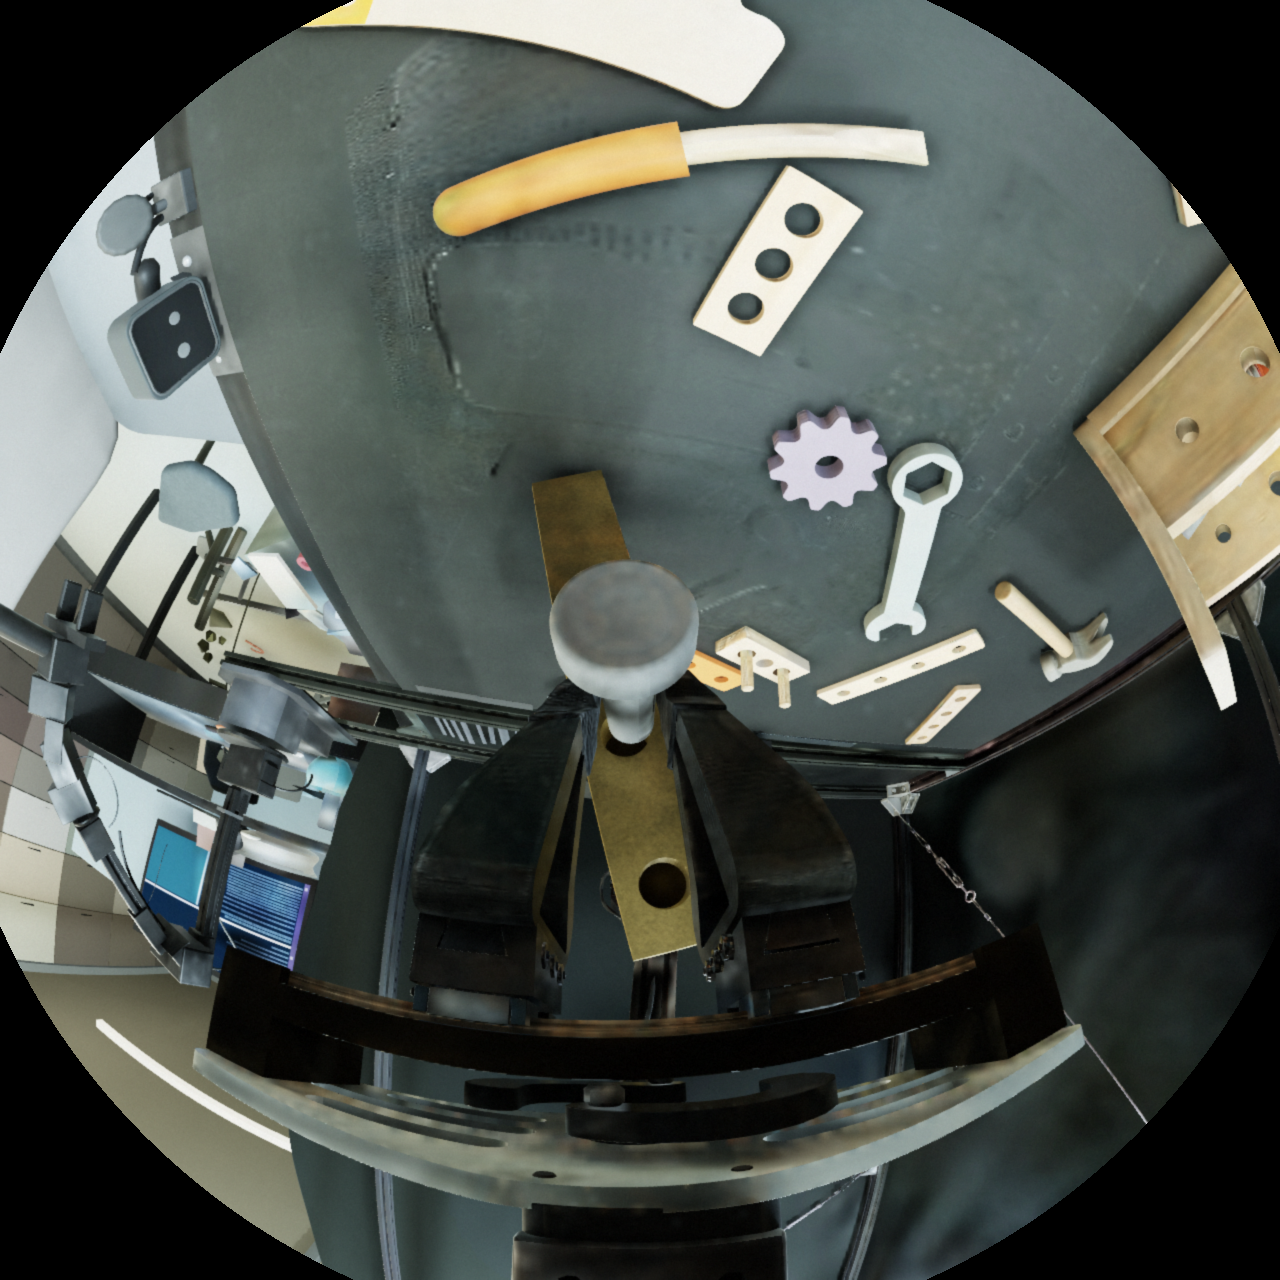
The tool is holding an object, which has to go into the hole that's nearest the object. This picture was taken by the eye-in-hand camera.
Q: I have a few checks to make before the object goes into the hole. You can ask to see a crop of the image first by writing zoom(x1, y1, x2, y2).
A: zoom(540, 620, 740, 820)
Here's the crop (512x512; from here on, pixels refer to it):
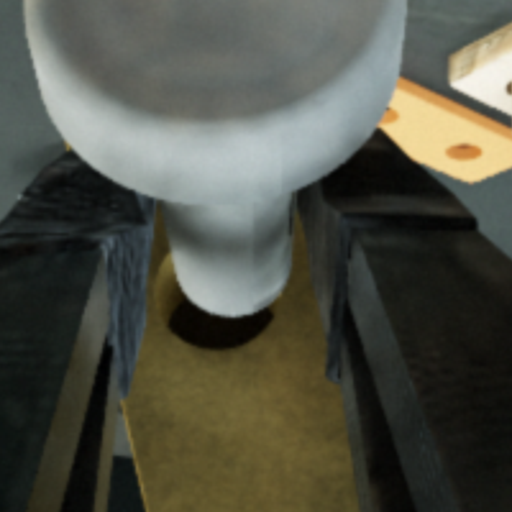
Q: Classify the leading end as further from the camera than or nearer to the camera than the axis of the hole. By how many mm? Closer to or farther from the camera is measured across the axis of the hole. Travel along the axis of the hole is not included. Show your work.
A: Leading end at [233, 264], hole at [217, 289]
Gap along the axis ≈ 8.0 mm
Pushed straight in, it lands at [234, 286]
Its miss has a component of 1.6 px further from the camera
Scale that way ≈ 7.44 px/mm
Offset = 1.6 / 7.44 = 0.2 mm
=> further, 0.2 mm
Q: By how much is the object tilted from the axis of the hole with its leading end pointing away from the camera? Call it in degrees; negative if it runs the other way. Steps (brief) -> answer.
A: Leading end at [233, 264]
50 mm back along its center line: [216, 15]
If it were straight, that would be at [220, 51]
The difference has a component of 36.4 px further from the camera
At about 10.05 px/mm, that's 36.4 / 10.05 = 3.6 mm
Its rear end leans asin(3.6 / 50) = 4° that way, so its leading end points nearer to the camera
=> -4
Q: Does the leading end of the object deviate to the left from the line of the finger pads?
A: no
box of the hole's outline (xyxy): [154, 231, 280, 349]
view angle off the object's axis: 25°
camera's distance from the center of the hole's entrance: 15.7 cm
